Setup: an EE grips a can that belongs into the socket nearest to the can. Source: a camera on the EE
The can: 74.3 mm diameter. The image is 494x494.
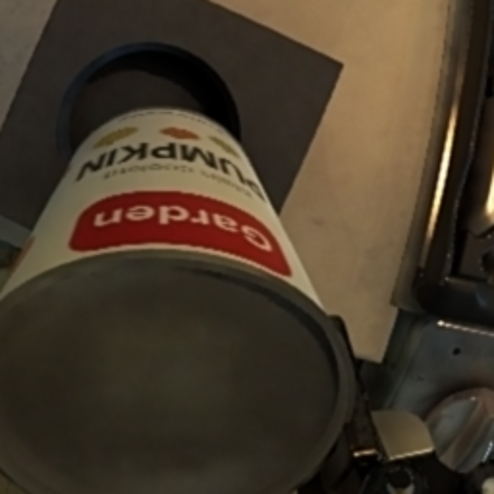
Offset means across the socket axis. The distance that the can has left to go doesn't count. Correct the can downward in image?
No
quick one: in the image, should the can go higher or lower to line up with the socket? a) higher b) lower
a
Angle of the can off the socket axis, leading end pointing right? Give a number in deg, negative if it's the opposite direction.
0
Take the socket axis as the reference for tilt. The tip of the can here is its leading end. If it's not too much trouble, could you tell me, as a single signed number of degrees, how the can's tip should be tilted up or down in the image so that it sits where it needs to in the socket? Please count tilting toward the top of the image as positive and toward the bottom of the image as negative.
-12°
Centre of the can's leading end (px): (159, 202)
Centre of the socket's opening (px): (147, 135)
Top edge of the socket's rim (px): (147, 41)
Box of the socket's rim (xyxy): [56, 42, 240, 226]
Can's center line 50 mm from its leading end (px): (158, 268)
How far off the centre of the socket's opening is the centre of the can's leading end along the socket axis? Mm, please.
Hard to tell when looking along the axis: about 1 to 23 mm. A side view would help.
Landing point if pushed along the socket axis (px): (159, 195)
